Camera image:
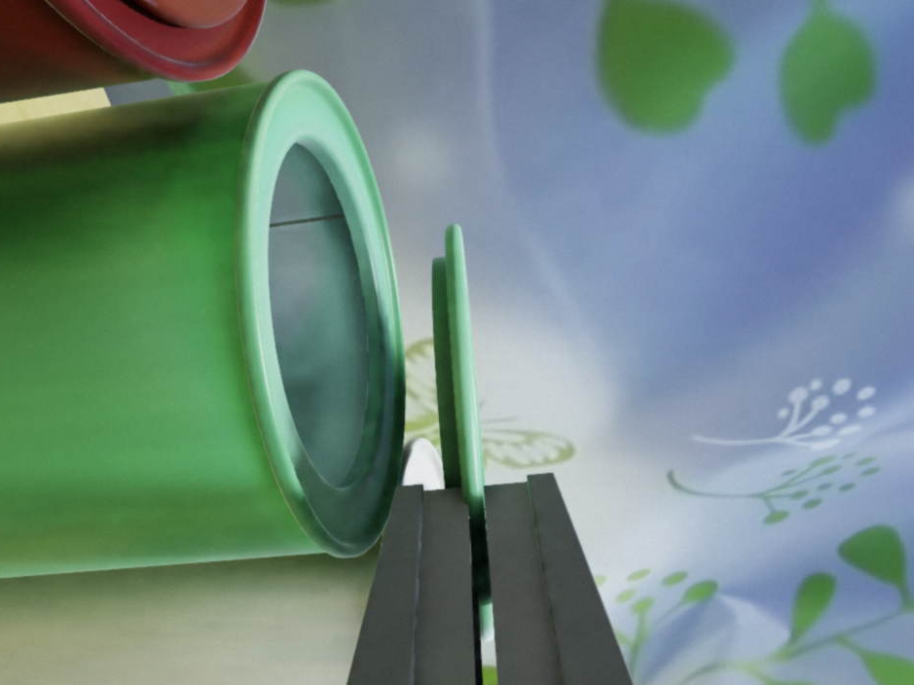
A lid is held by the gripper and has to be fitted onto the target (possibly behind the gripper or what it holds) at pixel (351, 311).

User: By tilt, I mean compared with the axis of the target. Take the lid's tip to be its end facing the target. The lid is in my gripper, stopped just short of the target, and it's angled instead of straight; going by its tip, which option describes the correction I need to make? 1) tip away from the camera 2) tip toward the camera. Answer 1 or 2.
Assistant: 1
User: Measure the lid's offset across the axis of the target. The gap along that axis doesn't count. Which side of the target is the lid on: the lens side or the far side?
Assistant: the far side
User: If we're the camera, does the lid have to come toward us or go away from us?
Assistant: toward us
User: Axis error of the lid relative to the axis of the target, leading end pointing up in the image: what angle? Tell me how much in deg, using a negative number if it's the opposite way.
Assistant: 0.8
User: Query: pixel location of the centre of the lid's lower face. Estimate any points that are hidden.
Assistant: [449, 426]
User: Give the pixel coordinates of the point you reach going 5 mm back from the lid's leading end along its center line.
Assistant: [471, 424]
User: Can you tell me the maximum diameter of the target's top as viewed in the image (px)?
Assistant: 491 px
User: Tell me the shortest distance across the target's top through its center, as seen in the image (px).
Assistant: 144 px
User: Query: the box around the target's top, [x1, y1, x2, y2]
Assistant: [251, 67, 406, 554]
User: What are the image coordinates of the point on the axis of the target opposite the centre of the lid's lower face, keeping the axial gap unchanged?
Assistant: [434, 302]
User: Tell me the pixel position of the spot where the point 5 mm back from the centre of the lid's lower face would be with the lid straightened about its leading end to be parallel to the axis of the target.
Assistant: [471, 424]
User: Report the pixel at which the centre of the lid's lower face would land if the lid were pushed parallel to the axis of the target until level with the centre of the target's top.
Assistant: [366, 433]
